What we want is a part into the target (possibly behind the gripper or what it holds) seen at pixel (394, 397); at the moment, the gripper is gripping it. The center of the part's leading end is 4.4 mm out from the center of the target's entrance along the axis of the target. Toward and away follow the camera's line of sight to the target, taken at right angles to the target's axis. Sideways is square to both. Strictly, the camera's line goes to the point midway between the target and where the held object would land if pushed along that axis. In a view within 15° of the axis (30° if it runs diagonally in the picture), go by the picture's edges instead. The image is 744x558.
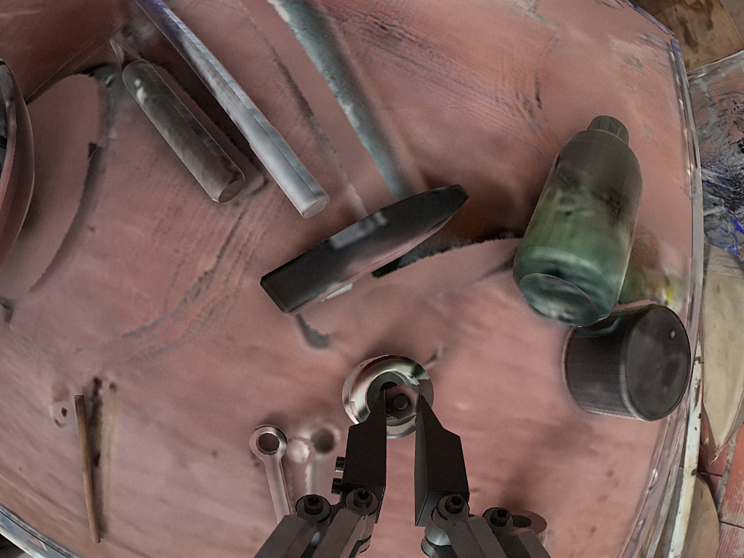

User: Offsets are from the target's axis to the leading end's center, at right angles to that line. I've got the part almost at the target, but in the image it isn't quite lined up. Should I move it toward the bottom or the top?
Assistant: top

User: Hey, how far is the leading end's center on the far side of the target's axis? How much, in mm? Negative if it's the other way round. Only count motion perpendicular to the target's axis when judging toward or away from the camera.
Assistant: 1.5

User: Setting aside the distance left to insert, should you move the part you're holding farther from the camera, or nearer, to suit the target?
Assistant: Nearer

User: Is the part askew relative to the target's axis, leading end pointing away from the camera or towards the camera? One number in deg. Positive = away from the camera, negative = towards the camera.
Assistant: 11

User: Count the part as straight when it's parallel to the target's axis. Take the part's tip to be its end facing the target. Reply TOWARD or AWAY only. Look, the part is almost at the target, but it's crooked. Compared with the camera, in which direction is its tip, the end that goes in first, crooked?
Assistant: AWAY

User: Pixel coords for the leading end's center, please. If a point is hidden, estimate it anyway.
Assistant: (398, 402)

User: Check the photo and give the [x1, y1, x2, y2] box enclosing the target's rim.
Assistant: [365, 369, 421, 425]

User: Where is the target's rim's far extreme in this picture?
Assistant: (418, 410)

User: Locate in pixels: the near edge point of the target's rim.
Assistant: (369, 384)

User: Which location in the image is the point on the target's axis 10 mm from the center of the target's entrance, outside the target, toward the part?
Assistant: (399, 400)

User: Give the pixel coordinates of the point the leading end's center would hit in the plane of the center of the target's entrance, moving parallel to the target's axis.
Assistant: (396, 400)

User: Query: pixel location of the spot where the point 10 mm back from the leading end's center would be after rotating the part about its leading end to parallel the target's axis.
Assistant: (404, 405)
